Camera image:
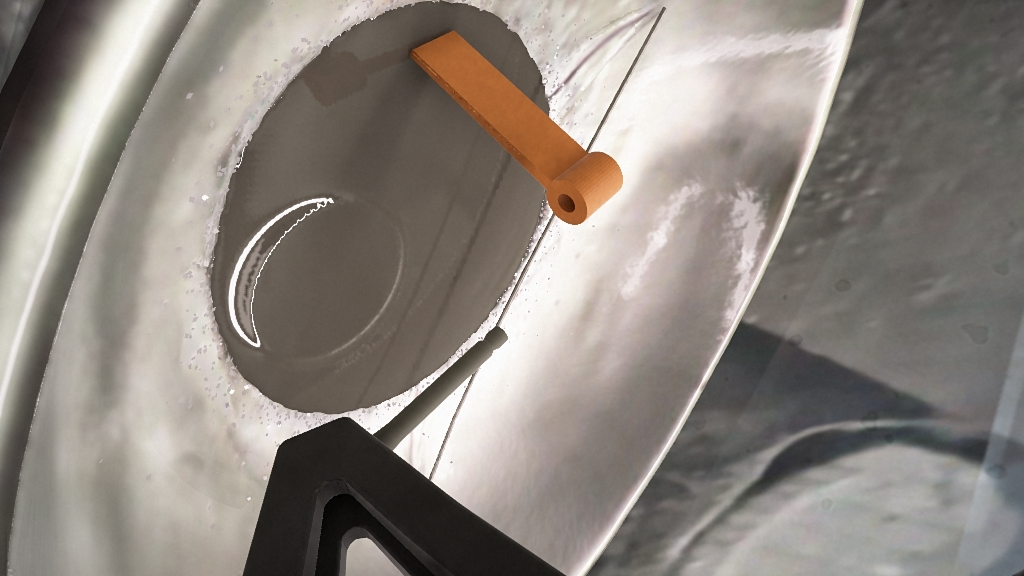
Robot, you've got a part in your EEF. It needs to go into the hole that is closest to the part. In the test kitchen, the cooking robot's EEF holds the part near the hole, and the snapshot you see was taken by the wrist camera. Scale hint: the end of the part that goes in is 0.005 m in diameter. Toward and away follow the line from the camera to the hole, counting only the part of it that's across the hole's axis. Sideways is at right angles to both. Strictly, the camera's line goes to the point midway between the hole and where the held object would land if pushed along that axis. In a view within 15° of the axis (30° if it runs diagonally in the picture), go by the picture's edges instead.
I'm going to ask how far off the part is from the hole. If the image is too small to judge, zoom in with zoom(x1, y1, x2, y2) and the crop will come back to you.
zoom(340, 50, 690, 400)
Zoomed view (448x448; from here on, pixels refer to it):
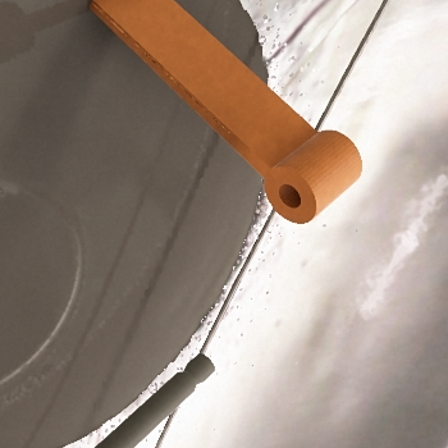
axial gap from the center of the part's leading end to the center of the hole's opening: 40 mm
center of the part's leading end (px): (206, 363)
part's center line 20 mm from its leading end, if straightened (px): (134, 429)

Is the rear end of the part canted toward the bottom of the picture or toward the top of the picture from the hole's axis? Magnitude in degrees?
0 degrees
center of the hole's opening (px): (289, 196)
